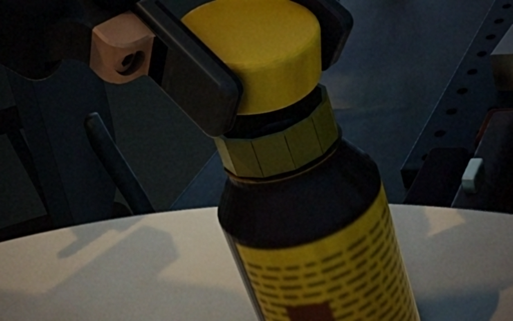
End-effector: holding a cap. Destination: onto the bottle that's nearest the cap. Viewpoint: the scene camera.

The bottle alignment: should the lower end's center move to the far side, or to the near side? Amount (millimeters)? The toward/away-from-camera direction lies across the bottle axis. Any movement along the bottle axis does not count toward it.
near side, 3 mm

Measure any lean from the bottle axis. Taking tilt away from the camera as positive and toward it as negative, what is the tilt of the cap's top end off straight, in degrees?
-11°

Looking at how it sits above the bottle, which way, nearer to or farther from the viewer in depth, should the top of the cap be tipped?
Away from the viewer

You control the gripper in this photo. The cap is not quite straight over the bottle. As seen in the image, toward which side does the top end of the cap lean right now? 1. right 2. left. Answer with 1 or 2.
1
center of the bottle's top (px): (268, 108)
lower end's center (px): (249, 76)
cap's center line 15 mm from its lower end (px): (245, 31)
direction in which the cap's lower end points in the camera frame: [0.07, 0.78, 0.62]
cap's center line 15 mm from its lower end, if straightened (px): (233, 29)
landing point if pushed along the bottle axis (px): (260, 107)
